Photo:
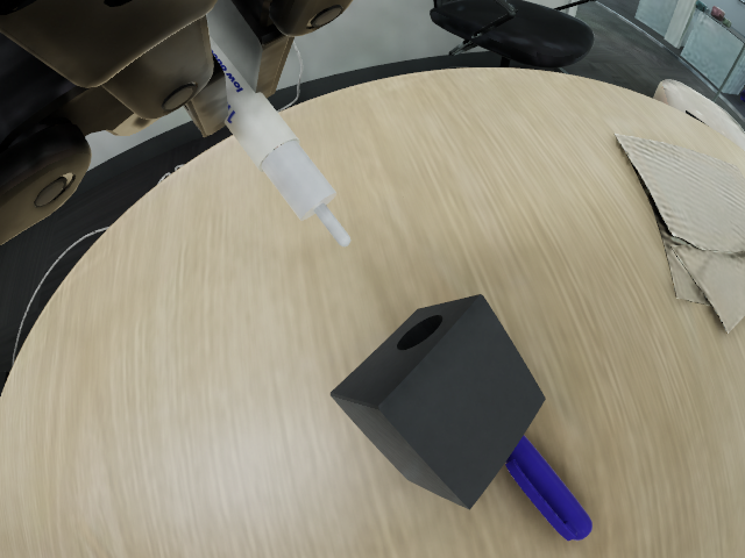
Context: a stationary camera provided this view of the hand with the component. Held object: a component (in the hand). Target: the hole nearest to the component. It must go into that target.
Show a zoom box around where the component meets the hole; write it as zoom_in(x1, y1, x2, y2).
zoom_in(120, 60, 510, 450)
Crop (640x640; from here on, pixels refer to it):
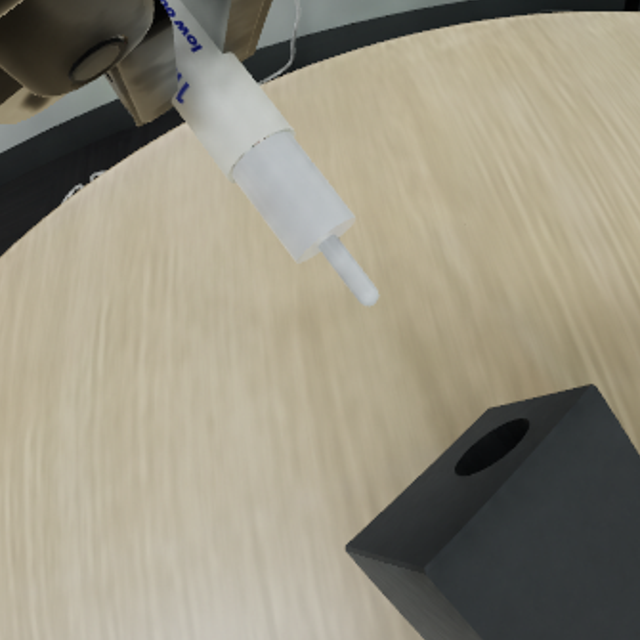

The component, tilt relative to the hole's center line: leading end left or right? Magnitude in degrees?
Right, 1°

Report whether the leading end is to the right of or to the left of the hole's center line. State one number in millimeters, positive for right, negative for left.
-1.4

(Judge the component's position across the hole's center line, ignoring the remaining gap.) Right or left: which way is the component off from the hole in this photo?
It's off to the left.

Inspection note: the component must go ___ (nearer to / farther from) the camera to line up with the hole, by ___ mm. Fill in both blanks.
Farther from, 2.8 mm

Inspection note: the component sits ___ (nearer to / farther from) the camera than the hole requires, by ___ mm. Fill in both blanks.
Nearer to, 2.8 mm
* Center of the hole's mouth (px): x=491, y=446
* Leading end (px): x=374, y=304
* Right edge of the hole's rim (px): x=528, y=419
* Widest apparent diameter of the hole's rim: 90 px
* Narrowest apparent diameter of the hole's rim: 28 px
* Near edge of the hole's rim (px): x=501, y=458
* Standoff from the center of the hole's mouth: 25.5 mm
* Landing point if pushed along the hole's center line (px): x=487, y=457
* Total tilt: 1°
